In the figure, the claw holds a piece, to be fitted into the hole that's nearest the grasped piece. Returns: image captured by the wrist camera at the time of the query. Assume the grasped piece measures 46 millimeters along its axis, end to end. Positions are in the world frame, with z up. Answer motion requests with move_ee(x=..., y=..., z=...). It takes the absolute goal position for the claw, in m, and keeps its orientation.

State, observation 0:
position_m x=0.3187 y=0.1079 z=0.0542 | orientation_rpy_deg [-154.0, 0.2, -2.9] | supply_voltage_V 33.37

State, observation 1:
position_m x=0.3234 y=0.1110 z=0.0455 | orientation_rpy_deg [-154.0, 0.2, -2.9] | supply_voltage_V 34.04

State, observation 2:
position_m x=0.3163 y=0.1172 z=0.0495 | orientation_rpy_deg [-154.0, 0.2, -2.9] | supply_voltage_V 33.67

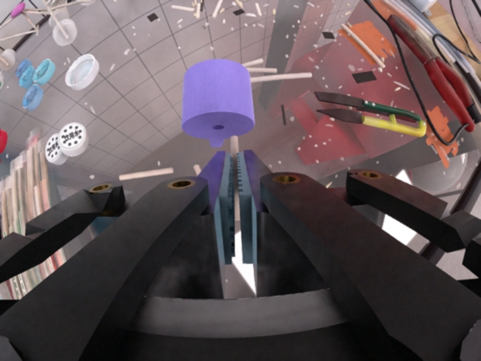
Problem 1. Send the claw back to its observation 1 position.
move_ee(x=0.3234, y=0.1110, z=0.0455)
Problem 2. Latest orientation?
[-154.0, 0.2, -2.9]
